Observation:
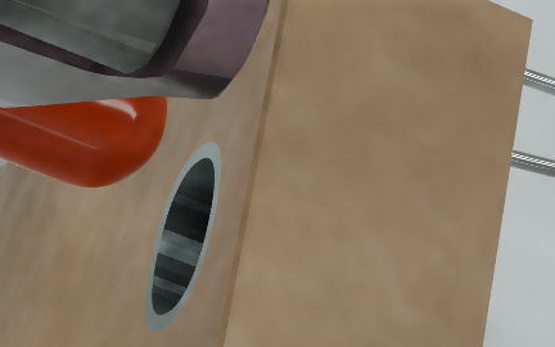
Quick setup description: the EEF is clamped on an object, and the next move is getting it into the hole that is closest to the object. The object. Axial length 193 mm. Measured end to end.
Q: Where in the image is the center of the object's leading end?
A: [159, 133]
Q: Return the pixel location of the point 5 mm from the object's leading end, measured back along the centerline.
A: [119, 117]
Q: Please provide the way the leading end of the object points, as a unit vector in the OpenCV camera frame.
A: [0.89, 0.31, 0.34]
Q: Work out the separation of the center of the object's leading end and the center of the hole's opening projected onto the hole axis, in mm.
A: 9.1 mm
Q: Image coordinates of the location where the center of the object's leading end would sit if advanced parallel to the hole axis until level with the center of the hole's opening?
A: [231, 162]
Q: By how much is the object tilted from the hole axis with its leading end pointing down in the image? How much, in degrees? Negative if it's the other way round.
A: 0
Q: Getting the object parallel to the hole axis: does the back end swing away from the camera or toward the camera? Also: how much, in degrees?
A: 0°
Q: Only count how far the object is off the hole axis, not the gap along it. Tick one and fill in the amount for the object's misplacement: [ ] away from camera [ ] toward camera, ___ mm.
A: Toward camera, 5.8 mm
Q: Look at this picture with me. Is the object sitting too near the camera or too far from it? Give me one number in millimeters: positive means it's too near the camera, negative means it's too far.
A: +5.8 mm
